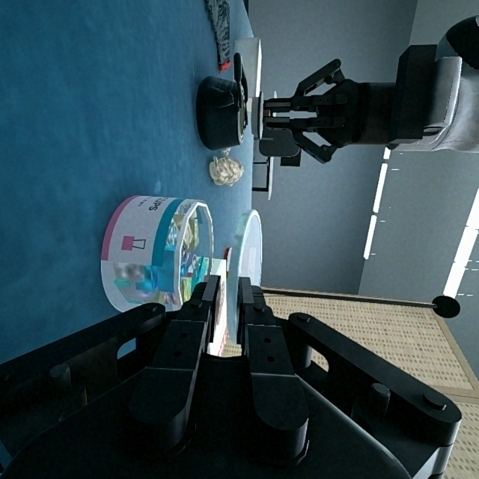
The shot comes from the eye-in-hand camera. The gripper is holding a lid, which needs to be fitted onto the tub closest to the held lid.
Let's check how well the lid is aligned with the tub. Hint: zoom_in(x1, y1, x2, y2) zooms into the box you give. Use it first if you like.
zoom_in(80, 160, 320, 400)
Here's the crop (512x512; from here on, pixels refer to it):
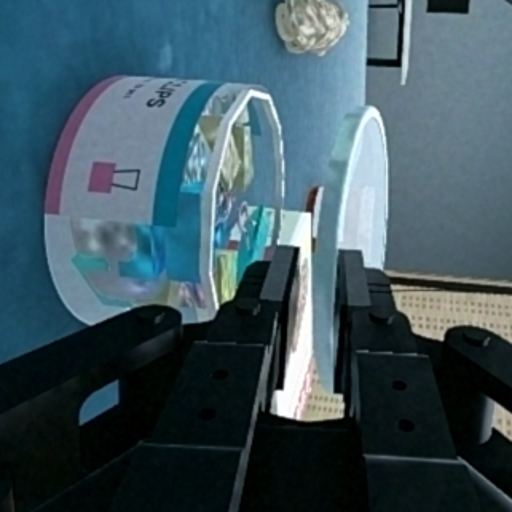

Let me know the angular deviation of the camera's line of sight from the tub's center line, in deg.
74 degrees

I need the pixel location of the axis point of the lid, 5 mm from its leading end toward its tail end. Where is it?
(363, 247)

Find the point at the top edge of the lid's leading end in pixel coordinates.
(362, 109)

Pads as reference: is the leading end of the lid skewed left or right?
Left

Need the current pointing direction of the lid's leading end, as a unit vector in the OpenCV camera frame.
[-0.97, -0.06, 0.22]

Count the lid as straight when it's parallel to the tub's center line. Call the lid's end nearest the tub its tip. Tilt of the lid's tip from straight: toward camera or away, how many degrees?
Away, 5°

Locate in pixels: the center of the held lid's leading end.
(350, 245)

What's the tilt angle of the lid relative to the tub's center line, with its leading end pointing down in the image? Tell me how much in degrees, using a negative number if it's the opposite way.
-1

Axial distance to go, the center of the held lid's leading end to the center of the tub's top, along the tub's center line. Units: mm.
39 mm

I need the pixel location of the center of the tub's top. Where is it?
(254, 215)

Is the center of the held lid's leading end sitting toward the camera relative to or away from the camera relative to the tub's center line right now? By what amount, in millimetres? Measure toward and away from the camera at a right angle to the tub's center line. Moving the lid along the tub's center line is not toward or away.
Can't tell exactly from this view: somewhere between 12 mm toward and 2 mm toward. A closer look or another angle would help.

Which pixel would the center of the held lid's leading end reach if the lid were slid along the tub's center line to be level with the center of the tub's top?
(248, 237)

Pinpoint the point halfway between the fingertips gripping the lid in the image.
(316, 290)
